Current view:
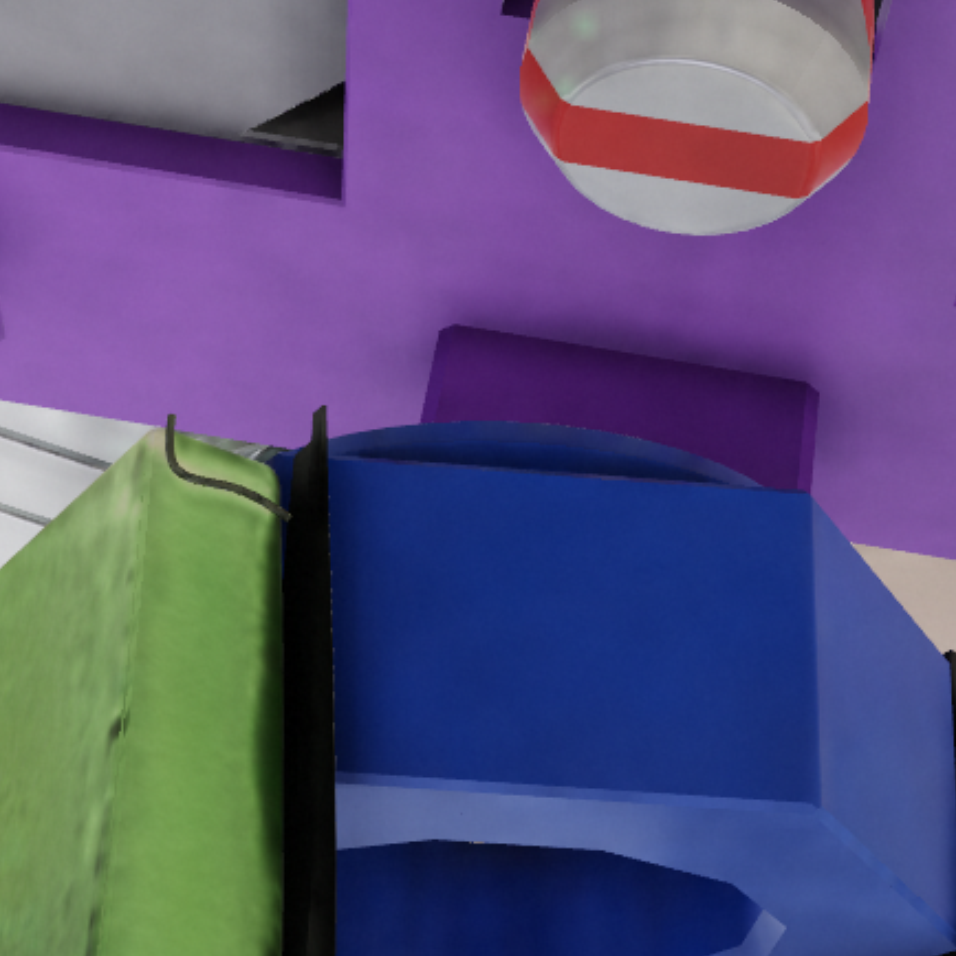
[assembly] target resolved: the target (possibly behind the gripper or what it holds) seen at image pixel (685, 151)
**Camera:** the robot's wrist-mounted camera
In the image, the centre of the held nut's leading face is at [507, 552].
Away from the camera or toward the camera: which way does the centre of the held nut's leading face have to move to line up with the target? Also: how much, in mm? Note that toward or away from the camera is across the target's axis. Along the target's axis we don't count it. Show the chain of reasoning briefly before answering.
Leading end at [507, 552], target at [685, 151]
Gap along the axis ≈ 16.9 mm
Pushed straight on, it lands at [560, 248]
Its miss has a component of 114.5 px away from the camera
Scale that way ≈ 13.67 px/mm
Offset = 114.5 / 13.67 = 8.4 mm
Final answer: toward, 8.4 mm
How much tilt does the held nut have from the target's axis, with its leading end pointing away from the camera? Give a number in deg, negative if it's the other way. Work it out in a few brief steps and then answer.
Leading end at [507, 552]
10 mm back along its center line: [497, 781]
If it were straight, that would be at [469, 765]
The difference has a component of 14.7 px away from the camera
At about 11.23 px/mm, that's 14.7 / 11.23 = 1.3 mm
Its back end leans asin(1.3 / 10) = 7° that way, so its leading end points toward the camera
Final answer: -7
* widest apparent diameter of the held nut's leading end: 650 px
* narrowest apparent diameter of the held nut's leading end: 265 px
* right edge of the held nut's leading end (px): [830, 570]
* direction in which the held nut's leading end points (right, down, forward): [0.04, -0.83, 0.56]
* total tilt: 10 degrees
